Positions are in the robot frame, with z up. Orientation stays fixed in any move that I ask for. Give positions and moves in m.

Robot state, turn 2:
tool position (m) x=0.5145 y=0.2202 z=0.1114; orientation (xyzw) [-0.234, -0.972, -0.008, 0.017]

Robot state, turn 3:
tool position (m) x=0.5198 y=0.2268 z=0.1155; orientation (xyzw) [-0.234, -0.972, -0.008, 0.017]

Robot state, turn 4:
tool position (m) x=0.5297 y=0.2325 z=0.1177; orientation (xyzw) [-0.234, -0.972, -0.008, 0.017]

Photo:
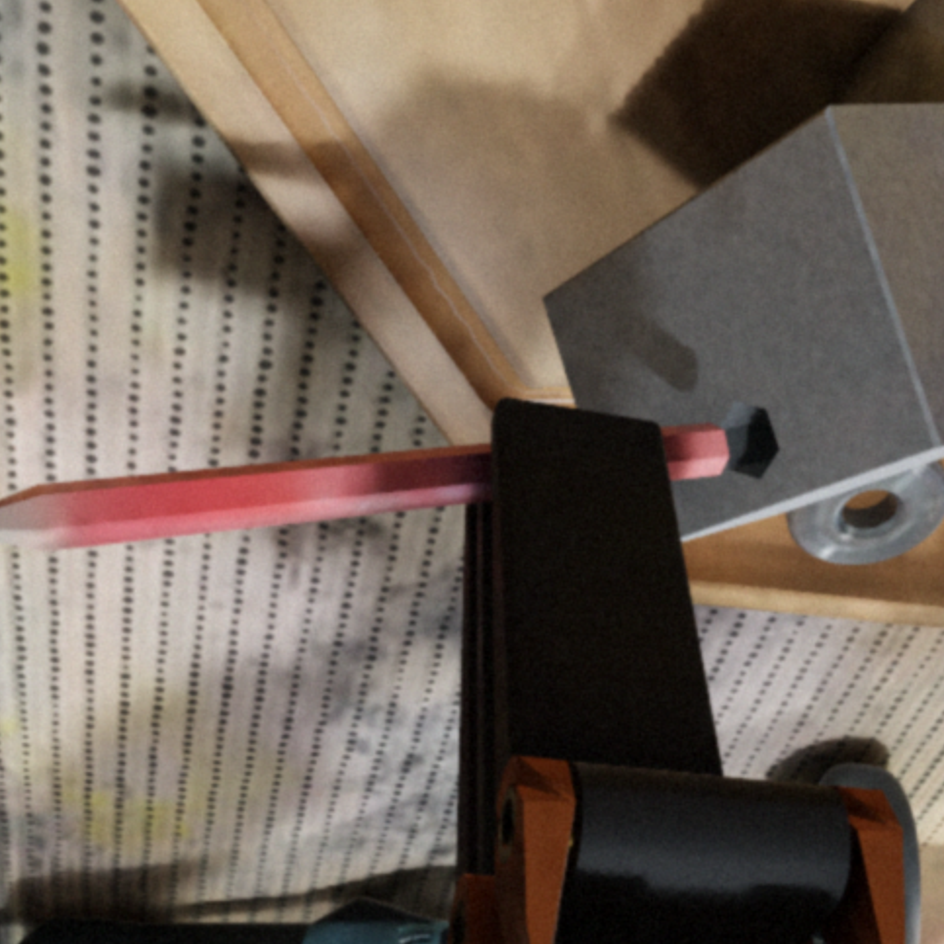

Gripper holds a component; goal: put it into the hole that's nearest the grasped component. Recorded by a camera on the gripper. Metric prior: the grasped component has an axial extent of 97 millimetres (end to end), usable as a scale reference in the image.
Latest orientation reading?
[-0.234, -0.972, -0.008, 0.017]
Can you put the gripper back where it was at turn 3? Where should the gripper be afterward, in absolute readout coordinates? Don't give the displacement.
x=0.5198 y=0.2268 z=0.1155
